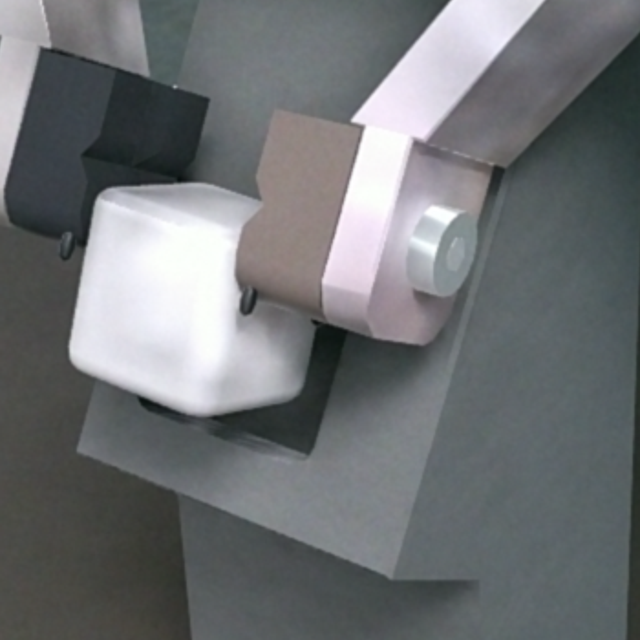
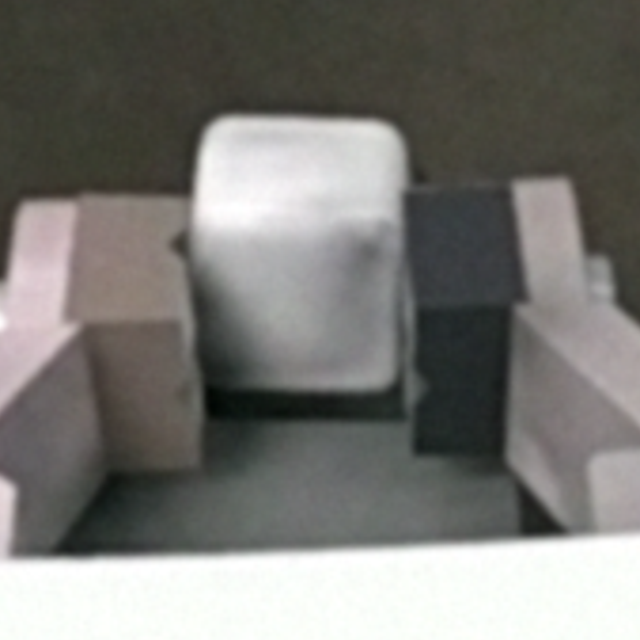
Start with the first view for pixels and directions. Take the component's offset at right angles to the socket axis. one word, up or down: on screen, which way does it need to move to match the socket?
down
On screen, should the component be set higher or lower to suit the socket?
lower
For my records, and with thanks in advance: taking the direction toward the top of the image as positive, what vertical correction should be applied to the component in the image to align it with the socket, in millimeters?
-4.1 mm
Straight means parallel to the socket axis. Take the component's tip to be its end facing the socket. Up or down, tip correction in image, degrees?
Down 10.1°
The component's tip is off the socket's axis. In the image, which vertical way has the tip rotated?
Up
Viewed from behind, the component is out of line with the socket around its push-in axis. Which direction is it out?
Clockwise
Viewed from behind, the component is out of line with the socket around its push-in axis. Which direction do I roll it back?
Counterclockwise
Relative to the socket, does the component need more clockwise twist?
No.
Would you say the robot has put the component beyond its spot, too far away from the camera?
No
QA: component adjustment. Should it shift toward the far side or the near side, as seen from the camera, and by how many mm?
Far side, 2.5 mm
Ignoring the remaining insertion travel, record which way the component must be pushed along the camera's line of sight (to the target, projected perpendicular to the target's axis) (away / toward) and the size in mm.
Away, 2.5 mm
